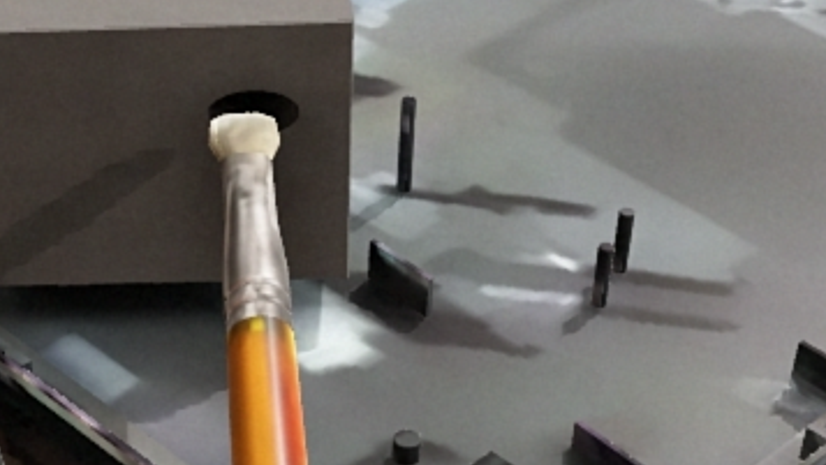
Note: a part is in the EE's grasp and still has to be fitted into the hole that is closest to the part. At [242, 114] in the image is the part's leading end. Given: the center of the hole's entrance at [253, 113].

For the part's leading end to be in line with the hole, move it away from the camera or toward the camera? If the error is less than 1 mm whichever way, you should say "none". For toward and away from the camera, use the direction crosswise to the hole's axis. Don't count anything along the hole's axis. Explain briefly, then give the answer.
Leading end at [242, 114], hole at [253, 113]
Gap along the axis ≈ 4.5 mm
Pushed straight in, it lands at [241, 102]
Its miss has a component of 11.9 px toward the camera
Scale that way ≈ 6.69 px/mm
Offset = 11.9 / 6.69 = 1.8 mm
Final answer: Away
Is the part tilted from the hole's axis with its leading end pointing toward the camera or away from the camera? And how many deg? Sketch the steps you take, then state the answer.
If it were straight, the part would be seen about 22° from end-on
It's seen about 40° from end-on
Its tail end leans 40 - 22 = 18° away from the camera, so its leading end points toward the camera
Final answer: Toward, 18°
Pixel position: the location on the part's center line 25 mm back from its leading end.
[251, 236]
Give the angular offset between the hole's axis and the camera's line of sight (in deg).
22°
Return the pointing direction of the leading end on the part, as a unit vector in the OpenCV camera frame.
[-0.01, -0.78, 0.63]
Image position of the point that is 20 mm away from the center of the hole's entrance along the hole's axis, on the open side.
[257, 170]
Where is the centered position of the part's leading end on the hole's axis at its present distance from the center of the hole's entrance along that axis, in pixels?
[254, 125]
